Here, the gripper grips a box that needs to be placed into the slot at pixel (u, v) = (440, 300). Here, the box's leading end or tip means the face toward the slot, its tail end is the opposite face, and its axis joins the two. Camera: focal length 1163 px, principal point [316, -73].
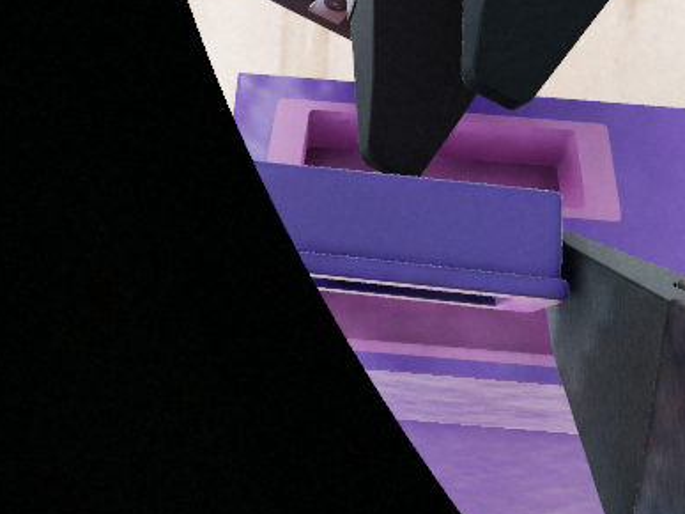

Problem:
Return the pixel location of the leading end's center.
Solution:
[360, 247]
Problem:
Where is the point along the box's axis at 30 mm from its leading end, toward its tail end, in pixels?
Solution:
[365, 226]
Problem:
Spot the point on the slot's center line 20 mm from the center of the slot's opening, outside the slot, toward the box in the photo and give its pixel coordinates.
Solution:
[453, 267]
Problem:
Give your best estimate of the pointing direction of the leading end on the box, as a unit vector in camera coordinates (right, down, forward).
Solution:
[0.01, 0.36, 0.93]
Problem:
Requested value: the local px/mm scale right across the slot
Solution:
5.2
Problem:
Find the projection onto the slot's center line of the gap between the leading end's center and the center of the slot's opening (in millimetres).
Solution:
41 mm
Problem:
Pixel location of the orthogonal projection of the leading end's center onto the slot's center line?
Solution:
[470, 227]
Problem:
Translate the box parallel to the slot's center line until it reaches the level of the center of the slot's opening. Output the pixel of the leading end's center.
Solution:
[346, 319]
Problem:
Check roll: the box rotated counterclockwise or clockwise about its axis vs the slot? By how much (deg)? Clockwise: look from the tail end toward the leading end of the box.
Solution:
clockwise, 2°
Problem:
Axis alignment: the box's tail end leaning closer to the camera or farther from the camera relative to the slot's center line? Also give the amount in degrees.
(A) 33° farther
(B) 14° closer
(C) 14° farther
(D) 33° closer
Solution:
B
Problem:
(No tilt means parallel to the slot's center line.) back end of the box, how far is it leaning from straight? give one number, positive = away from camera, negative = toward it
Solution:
-14°
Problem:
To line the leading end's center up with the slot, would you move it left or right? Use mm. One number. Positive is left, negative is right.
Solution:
-16
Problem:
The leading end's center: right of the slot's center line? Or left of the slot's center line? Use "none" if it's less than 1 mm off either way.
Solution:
left
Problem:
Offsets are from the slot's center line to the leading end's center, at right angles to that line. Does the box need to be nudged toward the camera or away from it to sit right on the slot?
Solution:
Away from it
